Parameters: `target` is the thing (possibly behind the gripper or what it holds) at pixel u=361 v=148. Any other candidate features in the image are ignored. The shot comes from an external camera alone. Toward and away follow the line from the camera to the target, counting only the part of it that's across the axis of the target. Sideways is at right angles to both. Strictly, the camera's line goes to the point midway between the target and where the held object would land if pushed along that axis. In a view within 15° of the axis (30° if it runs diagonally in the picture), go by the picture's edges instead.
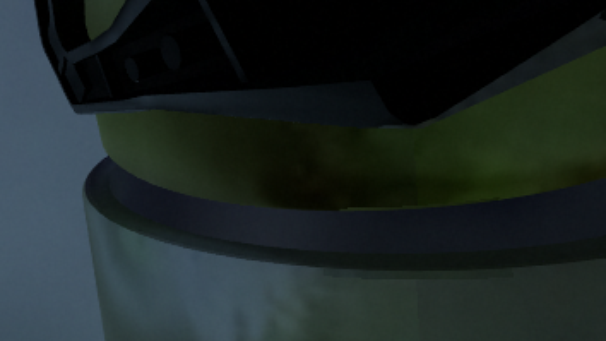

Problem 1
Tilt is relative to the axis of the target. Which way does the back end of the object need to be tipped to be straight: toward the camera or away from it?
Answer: The back end needs to be tipped away from the camera.
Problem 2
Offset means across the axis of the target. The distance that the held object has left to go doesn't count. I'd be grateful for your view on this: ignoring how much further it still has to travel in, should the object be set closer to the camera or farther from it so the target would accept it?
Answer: closer
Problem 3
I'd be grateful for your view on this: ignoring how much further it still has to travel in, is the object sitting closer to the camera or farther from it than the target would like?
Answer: farther
